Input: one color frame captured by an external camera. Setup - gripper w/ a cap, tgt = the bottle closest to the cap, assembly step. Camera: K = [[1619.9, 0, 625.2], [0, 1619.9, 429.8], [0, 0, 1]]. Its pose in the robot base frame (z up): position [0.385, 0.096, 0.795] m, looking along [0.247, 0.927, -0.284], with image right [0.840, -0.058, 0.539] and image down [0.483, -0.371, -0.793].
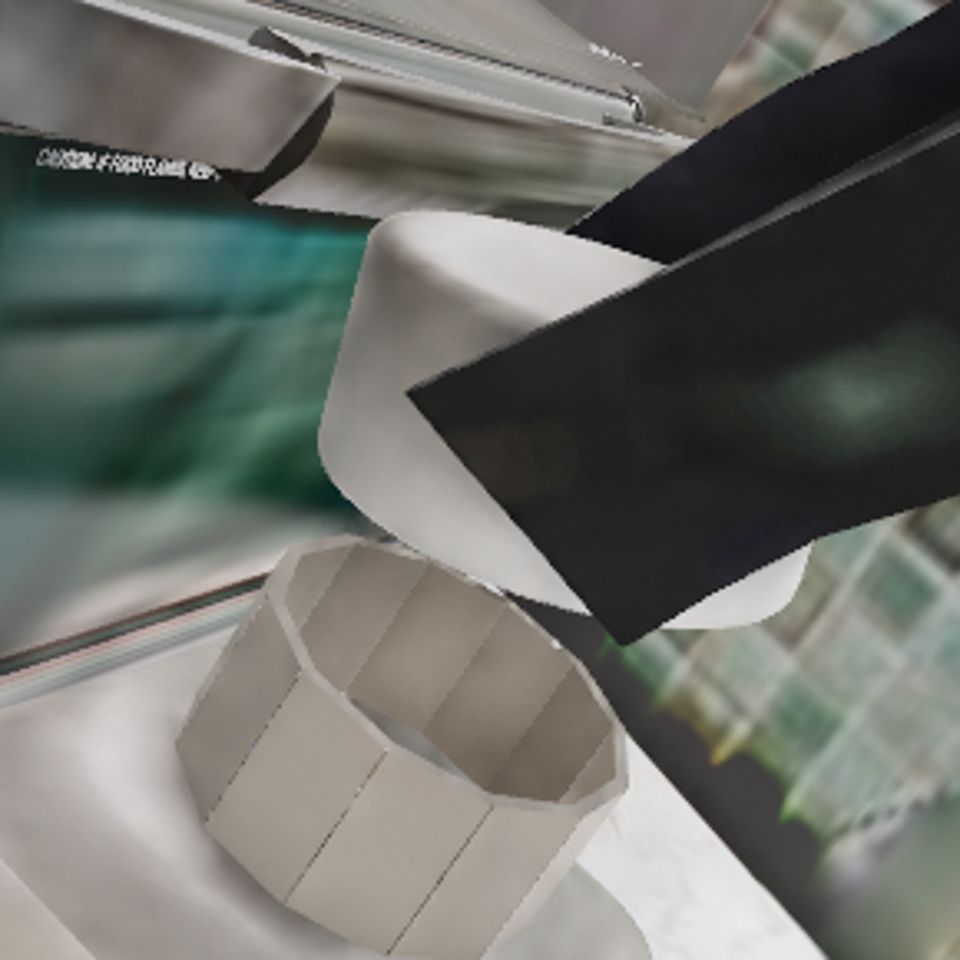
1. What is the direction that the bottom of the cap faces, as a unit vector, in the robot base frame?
[0.25, -0.07, -0.97]

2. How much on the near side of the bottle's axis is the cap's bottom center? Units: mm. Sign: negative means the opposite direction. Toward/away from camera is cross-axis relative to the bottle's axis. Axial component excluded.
0

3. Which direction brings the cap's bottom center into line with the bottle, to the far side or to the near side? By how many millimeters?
0 mm

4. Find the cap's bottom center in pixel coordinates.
[556, 516]

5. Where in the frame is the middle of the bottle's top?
[457, 666]

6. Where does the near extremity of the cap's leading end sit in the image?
[500, 598]

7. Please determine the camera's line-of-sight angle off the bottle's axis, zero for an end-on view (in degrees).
63

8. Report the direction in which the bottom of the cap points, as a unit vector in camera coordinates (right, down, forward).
[-0.31, 0.91, 0.27]

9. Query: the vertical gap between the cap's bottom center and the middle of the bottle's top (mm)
17
